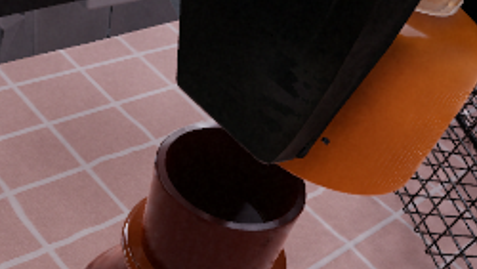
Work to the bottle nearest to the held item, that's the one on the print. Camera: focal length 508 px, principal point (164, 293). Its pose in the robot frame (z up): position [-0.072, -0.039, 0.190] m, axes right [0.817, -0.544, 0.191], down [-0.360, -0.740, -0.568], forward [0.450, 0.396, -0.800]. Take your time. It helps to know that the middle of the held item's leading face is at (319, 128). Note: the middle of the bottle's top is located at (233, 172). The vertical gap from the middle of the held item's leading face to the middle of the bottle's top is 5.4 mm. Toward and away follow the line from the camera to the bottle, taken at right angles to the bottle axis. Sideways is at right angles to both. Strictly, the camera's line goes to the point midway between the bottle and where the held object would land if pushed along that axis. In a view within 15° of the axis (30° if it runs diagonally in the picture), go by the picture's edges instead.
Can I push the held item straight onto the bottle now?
No. Swing the held item's upper end 3° to the left and 4° toward the viewer, pivoting on its leading end. Move the held item 9.5 mm to the left and 12.0 mm toward the viewer. Then push it straight on.
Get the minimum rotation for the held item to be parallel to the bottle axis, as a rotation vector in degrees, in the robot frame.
[0, -5, 0]
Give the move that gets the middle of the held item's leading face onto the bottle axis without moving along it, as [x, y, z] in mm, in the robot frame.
[-15.2, 1.3, 0.0]
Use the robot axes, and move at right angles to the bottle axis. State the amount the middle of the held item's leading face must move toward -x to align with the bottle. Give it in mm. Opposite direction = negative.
15.2
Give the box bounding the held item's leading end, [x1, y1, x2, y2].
[225, 71, 409, 198]
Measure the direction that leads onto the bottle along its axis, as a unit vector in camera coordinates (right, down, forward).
[-0.19, 0.57, 0.80]
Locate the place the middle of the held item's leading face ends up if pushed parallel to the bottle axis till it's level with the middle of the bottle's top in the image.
(305, 154)
